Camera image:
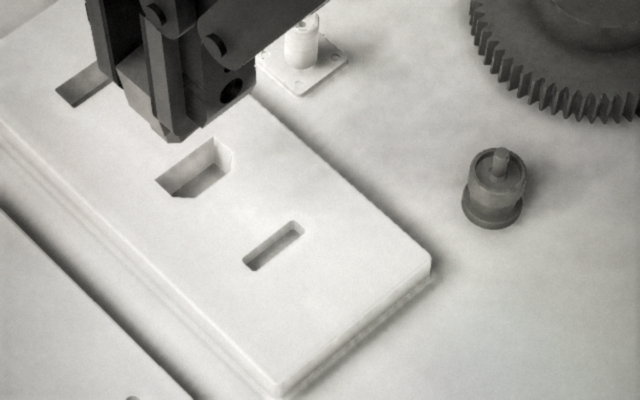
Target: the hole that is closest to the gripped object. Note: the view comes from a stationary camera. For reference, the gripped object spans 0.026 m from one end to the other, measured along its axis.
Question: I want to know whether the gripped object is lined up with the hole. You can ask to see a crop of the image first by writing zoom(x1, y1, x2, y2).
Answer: zoom(60, 30, 270, 240)
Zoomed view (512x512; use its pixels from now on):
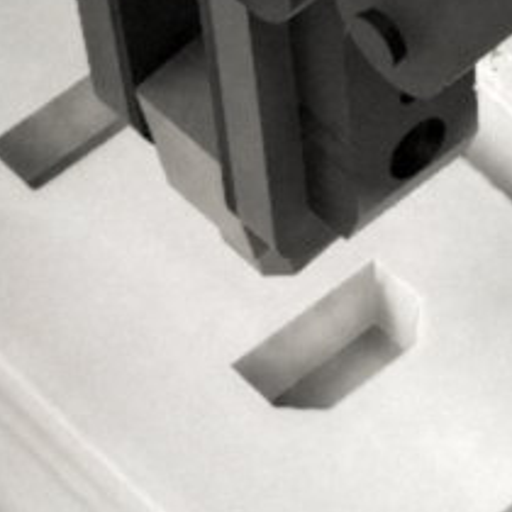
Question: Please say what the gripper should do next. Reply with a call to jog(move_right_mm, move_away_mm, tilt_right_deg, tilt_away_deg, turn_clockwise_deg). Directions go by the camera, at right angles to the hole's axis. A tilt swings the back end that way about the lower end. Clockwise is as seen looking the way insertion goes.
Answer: jog(1.6, 0.8, 9, 3, 0)
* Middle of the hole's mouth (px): (337, 342)
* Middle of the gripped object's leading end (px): (316, 208)
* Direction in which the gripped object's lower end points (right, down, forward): [0.11, 0.49, 0.86]
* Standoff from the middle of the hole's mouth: 23.5 mm
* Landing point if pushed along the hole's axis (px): (321, 349)
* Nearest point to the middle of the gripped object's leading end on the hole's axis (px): (333, 200)
